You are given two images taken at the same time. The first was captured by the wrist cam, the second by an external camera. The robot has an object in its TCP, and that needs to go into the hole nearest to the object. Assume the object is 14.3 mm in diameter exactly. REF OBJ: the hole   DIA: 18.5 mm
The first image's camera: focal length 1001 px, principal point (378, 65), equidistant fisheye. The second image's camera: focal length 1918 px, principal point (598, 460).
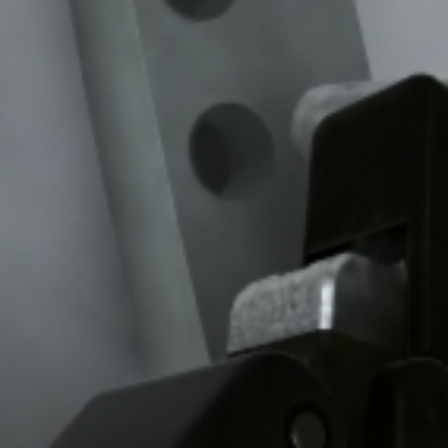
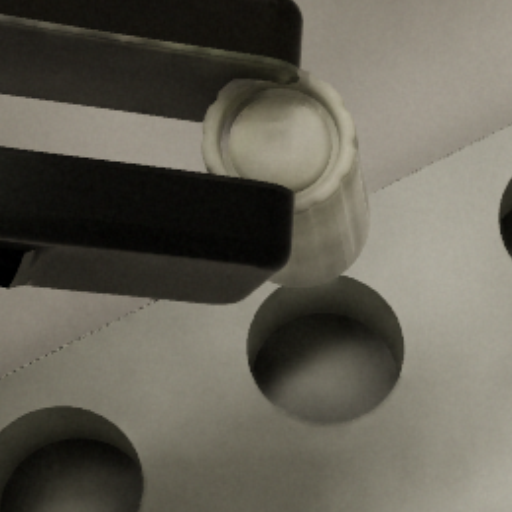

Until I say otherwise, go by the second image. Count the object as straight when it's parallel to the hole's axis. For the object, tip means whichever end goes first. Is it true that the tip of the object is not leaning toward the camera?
Yes
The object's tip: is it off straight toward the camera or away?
Away, by 5.1°.
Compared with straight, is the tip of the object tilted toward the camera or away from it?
The tip is tilted 5.1° away from the camera.
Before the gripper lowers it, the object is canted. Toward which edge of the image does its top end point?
Left
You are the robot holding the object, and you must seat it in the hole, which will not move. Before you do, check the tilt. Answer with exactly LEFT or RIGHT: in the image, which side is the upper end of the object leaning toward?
LEFT
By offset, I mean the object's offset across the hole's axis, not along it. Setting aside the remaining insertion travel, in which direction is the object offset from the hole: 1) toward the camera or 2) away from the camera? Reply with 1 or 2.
2
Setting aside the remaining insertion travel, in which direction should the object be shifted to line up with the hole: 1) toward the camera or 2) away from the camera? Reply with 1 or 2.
1
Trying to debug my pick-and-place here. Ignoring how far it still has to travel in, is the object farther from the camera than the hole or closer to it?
Farther
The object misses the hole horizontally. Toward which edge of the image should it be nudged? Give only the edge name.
right
